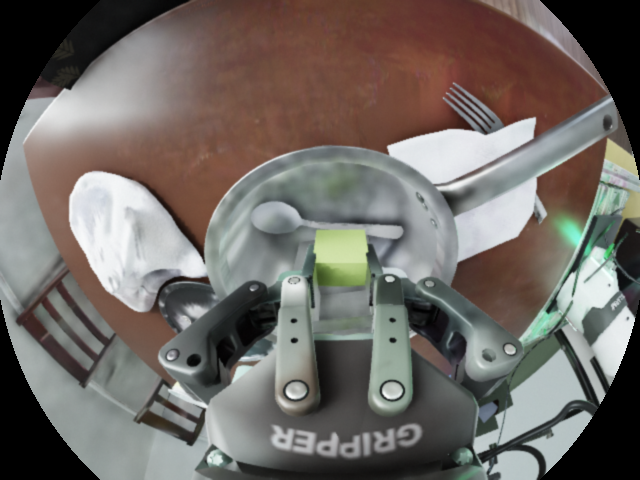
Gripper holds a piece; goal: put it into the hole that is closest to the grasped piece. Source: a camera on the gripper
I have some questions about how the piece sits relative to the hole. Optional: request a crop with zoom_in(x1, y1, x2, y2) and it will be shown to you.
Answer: zoom_in(280, 220, 410, 350)
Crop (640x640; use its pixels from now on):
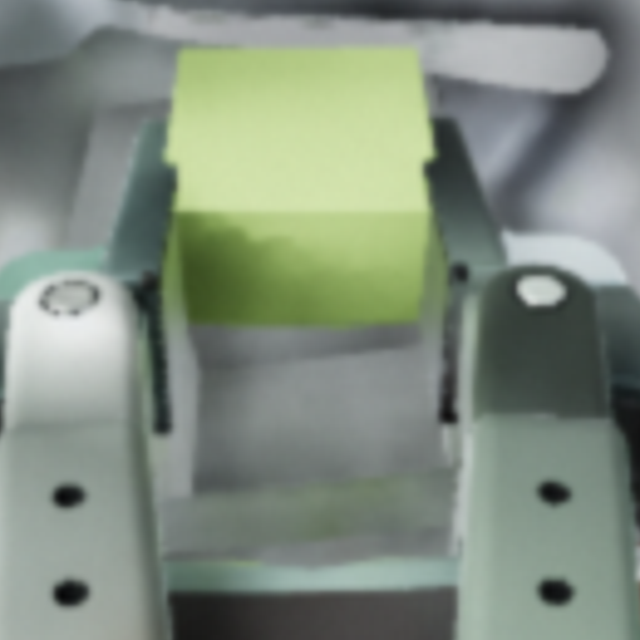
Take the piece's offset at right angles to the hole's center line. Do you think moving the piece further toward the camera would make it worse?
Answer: No
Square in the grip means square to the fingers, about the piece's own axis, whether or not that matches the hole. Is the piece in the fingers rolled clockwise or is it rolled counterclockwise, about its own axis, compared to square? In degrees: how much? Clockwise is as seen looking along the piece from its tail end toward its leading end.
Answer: 0°
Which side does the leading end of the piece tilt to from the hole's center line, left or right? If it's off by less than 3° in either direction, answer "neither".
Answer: Left
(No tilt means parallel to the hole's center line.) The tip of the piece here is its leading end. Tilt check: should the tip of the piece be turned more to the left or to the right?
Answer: right
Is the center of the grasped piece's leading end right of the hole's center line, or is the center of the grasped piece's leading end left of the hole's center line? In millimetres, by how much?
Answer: Right, 2.7 mm
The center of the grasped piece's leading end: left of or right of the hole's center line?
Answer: Right
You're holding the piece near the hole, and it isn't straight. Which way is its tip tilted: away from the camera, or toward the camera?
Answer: away
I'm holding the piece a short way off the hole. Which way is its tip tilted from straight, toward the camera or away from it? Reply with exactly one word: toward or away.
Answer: away
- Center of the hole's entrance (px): (302, 378)
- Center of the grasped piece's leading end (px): (299, 257)
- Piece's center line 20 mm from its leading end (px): (300, 144)
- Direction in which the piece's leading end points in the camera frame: [0.05, 0.80, 0.60]
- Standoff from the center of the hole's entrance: 4.6 mm
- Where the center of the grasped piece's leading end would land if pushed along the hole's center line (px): (303, 282)
